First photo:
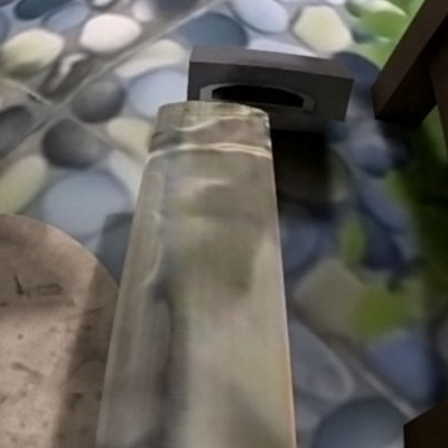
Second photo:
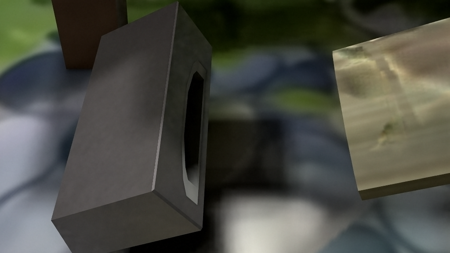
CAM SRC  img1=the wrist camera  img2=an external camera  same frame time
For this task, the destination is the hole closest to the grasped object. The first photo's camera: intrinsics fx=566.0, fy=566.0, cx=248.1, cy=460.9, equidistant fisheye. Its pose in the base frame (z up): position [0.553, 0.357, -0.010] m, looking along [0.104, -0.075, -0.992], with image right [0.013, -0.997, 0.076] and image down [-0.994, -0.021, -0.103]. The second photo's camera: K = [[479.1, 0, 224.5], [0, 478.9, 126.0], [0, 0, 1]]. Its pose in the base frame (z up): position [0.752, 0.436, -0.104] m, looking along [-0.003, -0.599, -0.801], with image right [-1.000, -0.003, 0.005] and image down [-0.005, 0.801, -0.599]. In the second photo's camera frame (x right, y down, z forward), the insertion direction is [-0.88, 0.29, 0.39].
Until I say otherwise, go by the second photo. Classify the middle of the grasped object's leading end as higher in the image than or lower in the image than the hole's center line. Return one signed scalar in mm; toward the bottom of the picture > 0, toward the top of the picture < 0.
+12
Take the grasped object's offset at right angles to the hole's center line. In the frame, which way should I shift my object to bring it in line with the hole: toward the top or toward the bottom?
top
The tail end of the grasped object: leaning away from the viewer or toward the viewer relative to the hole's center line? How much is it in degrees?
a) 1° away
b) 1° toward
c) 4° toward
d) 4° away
d
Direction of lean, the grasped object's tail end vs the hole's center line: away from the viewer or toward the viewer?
Away
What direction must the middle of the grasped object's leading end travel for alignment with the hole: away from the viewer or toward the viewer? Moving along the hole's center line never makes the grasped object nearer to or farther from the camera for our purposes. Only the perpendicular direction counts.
Away
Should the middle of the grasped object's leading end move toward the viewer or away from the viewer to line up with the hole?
Away
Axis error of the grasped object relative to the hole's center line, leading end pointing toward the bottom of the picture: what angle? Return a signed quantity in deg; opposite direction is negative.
-4
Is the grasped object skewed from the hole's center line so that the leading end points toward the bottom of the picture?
No
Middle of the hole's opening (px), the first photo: (258, 94)
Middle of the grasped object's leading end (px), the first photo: (213, 110)
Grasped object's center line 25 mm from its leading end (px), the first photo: (211, 136)
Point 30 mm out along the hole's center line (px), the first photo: (260, 113)
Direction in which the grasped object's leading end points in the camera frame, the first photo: [-0.02, -0.87, 0.49]
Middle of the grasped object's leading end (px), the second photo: (344, 113)
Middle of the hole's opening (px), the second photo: (193, 121)
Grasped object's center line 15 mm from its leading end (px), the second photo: (404, 98)
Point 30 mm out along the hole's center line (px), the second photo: (275, 93)
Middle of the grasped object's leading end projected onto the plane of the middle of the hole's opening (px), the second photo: (176, 164)
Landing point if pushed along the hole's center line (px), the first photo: (215, 78)
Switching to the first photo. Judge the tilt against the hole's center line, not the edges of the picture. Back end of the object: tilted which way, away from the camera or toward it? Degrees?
Away from the camera, 6°
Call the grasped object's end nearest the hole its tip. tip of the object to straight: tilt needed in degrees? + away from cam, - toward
+6°
